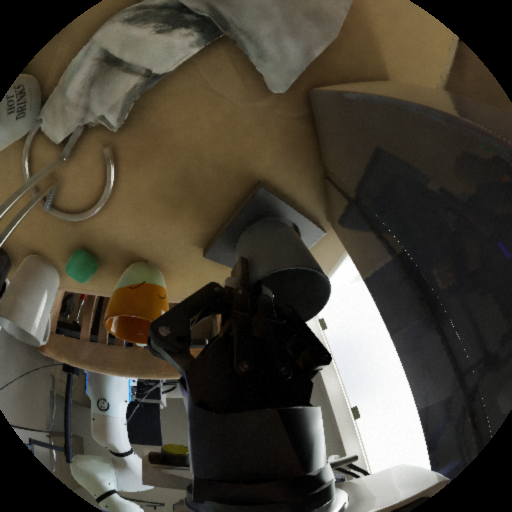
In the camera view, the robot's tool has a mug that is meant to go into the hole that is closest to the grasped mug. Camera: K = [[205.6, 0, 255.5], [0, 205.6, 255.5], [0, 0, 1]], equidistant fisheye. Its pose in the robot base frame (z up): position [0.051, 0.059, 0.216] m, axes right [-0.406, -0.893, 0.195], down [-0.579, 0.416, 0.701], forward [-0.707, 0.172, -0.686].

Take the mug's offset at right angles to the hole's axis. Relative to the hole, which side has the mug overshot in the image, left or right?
Left
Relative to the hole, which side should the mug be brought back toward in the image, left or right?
Right
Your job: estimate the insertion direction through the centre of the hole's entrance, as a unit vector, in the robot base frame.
[0.00, 0.00, -1.00]
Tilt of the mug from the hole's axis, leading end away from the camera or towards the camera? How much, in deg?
9 deg away
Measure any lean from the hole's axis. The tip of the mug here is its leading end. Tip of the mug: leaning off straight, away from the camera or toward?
Away
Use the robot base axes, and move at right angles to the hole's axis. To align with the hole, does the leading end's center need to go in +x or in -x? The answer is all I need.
-x
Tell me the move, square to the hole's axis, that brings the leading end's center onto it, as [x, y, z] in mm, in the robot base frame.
[-6.1, -2.1, 0.0]
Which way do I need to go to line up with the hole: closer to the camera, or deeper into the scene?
Deeper into the scene.
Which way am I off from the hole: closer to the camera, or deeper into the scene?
Closer to the camera.
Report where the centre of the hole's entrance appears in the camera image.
[269, 244]
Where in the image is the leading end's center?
[268, 248]
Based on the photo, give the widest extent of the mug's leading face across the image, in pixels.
63
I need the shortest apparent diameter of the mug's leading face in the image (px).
51
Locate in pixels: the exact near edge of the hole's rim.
[260, 219]
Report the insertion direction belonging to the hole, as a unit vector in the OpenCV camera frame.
[-0.19, -0.70, 0.69]
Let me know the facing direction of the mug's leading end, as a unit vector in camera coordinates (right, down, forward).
[-0.14, -0.59, 0.79]
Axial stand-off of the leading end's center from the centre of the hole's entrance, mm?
11.5 mm
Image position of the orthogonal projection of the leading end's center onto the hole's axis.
[271, 250]
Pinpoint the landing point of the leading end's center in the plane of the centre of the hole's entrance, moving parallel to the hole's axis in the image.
[266, 242]
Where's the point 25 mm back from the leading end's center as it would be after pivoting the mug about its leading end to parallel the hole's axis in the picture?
[273, 263]
